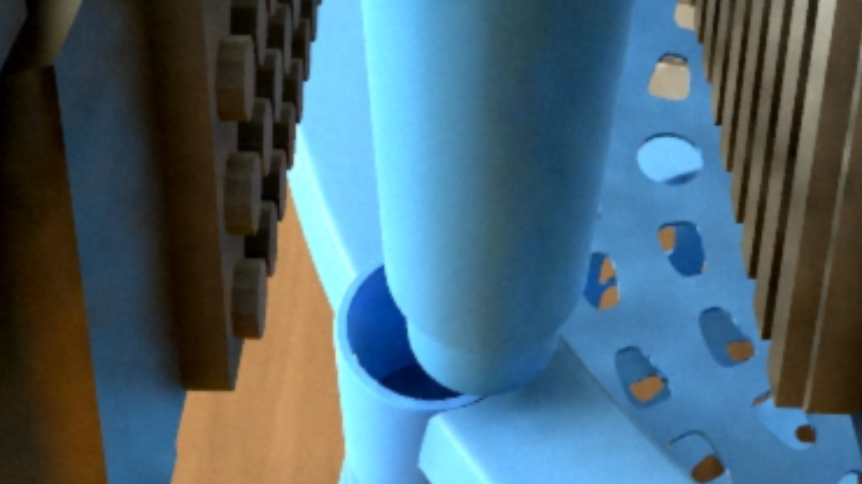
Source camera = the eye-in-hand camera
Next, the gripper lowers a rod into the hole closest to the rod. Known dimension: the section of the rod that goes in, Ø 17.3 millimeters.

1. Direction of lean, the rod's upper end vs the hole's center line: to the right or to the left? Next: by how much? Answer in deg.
left, 1°
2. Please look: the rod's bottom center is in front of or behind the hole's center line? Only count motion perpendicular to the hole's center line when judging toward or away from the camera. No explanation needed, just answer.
in front
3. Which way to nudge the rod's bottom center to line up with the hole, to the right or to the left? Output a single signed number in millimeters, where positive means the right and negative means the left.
-5.9
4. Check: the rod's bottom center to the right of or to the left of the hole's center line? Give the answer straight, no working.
right
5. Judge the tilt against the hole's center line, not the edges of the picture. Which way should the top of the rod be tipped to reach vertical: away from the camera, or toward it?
away
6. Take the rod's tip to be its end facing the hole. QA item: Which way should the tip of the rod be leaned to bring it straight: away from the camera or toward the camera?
The tip should be leaned 8° toward the camera.
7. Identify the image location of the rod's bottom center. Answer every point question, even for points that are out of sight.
(483, 326)
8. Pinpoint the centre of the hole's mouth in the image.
(431, 324)
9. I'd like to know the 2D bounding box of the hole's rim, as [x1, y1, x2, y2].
[348, 253, 515, 398]
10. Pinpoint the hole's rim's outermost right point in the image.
(515, 328)
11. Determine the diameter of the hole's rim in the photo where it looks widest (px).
167 px
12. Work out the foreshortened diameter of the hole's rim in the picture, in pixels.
144 px
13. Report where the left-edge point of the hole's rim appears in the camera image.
(348, 319)
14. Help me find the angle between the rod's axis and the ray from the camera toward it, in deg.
22°
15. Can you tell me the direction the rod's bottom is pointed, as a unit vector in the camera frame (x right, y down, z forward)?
[0.04, 0.50, 0.87]
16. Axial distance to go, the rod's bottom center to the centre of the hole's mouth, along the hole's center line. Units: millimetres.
3.9 mm
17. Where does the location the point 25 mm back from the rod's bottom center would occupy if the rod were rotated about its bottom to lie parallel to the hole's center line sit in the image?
(491, 202)
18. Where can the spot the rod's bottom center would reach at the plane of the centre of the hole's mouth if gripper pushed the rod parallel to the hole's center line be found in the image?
(482, 343)
